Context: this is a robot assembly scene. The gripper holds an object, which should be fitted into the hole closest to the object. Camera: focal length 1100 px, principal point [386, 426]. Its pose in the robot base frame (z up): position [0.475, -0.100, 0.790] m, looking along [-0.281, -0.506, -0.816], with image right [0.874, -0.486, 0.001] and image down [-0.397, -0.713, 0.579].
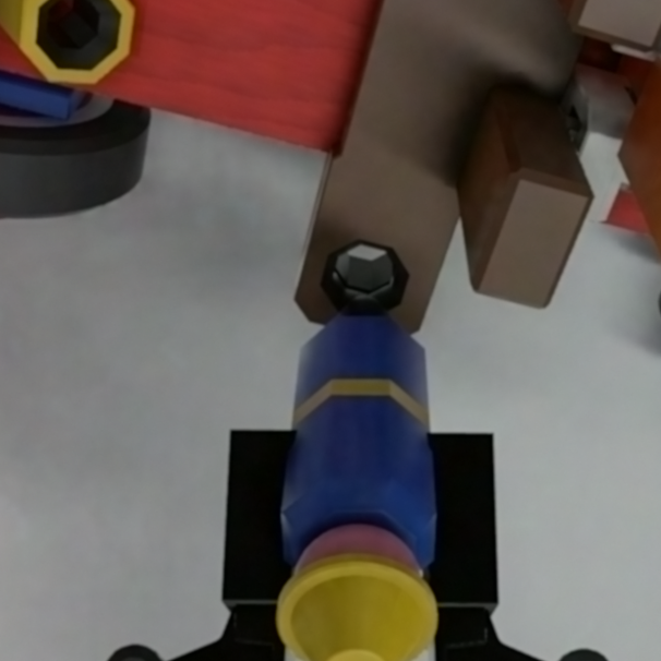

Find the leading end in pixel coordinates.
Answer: [364, 308]

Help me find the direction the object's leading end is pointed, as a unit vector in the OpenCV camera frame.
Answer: [0.00, -0.58, 0.82]

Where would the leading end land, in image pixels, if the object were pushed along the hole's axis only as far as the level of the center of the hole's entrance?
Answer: [364, 300]

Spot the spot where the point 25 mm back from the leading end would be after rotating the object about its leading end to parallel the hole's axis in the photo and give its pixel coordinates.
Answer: [361, 408]

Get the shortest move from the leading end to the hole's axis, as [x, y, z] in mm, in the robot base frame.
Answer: [1.6, 2.8, 0.0]

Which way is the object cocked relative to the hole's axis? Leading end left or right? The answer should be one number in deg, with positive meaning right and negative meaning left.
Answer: 0

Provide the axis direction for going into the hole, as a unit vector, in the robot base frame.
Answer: [0.00, 0.00, -1.00]

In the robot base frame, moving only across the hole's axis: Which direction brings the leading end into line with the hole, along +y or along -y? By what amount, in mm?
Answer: 3 mm +y

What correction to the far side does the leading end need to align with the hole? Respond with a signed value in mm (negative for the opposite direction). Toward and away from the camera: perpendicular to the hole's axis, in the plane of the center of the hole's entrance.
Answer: -3
